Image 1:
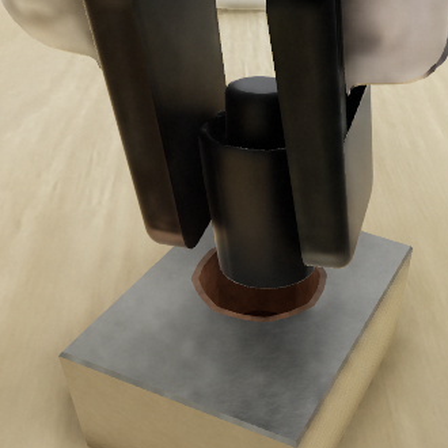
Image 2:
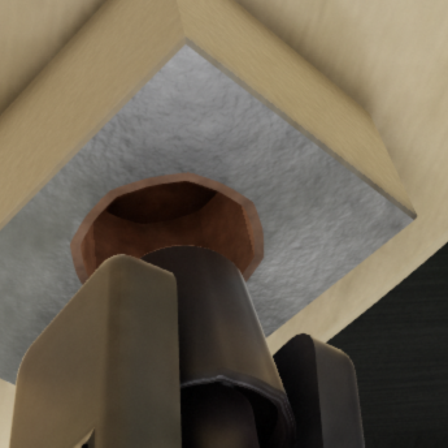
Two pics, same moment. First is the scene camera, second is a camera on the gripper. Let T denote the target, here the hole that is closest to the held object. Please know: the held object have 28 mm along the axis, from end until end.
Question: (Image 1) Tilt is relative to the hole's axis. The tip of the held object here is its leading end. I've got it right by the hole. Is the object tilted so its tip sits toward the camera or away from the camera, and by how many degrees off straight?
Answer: Tip toward the camera, 6°
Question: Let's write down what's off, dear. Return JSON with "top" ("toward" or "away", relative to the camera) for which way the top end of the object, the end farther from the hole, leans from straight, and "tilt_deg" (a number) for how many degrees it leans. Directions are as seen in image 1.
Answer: {"top": "away", "tilt_deg": 6}
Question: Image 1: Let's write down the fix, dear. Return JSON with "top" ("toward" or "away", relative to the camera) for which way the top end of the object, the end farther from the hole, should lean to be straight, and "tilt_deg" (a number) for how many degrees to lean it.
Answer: {"top": "toward", "tilt_deg": 6}
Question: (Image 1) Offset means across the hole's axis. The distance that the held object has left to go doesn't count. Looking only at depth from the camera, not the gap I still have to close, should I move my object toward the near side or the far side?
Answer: Toward the far side.
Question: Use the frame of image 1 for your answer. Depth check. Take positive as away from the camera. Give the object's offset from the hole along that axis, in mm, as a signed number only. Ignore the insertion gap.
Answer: -2.7
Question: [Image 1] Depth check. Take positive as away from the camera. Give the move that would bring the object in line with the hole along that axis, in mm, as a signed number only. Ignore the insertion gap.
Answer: +2.7
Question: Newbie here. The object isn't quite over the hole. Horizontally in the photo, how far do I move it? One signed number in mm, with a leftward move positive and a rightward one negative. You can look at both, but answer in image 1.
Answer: +1.3 mm
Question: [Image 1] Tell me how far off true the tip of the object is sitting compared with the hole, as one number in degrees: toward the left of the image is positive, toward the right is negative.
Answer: -2°
